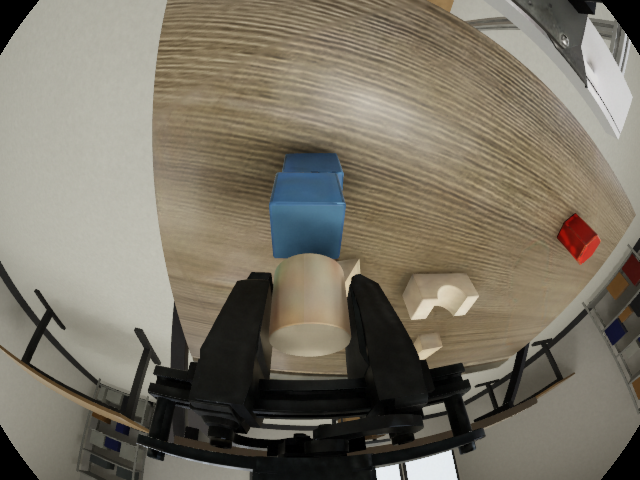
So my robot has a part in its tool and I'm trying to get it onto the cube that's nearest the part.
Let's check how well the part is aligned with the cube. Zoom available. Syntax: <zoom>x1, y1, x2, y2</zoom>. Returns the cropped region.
<zoom>190, 180, 390, 380</zoom>
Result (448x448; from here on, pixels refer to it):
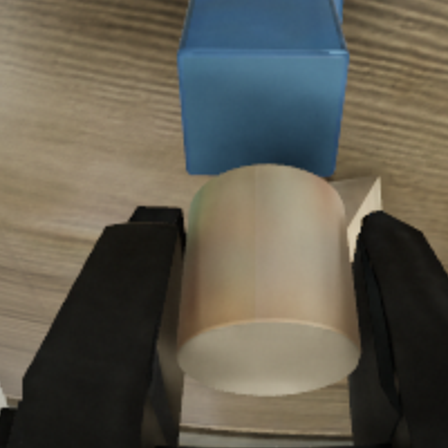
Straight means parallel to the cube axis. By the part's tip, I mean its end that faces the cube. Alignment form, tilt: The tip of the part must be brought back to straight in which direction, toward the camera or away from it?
The tip must be brought back 5° away from the camera.
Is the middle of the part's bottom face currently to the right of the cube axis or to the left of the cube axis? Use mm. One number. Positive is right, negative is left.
0.4
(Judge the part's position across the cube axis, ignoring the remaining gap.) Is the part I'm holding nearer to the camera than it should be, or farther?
It's farther than it should be.
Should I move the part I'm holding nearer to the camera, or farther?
I should move it nearer.
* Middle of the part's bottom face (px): (266, 216)
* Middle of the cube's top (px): (261, 120)
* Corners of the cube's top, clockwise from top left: (174, 50), (352, 52), (335, 179), (185, 178)
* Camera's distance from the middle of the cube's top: 10.2 cm
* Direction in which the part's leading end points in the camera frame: [-0.04, -0.69, 0.73]
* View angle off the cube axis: 37°
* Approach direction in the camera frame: [-0.05, -0.62, 0.78]
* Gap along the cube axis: 9.0 mm
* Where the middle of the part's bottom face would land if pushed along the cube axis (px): (265, 183)
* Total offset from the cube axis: 15.5 mm
